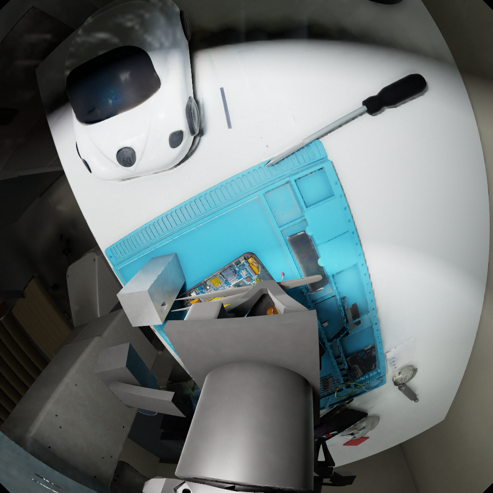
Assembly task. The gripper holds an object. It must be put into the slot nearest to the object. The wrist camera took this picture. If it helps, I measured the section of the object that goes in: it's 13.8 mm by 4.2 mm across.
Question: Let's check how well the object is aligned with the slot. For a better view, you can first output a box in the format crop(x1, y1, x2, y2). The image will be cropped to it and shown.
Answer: crop(130, 270, 230, 370)
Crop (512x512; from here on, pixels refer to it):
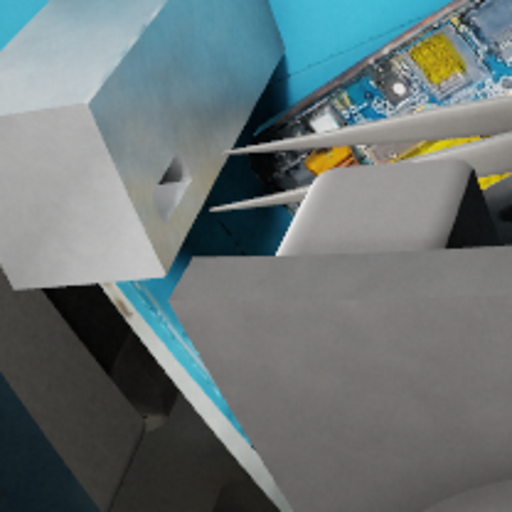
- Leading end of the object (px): [215, 181]
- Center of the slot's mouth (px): [172, 186]
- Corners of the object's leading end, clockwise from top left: [221, 151], [222, 154], [210, 212], [208, 209]
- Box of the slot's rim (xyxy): [153, 152, 190, 222]
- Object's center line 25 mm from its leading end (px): [345, 161]
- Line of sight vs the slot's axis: 62.0 degrees
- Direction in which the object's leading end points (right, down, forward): [-0.98, 0.21, 0.07]
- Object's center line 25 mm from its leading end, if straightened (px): [344, 162]
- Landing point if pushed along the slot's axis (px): [161, 188]
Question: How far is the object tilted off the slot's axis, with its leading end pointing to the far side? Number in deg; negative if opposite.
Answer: -1.2
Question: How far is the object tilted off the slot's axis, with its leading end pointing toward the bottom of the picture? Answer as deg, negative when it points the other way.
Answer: 0.6
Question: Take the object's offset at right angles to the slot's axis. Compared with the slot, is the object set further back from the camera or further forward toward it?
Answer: Further forward
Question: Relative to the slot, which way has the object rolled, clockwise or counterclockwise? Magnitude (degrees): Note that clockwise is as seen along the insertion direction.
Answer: 16.6 degrees counterclockwise
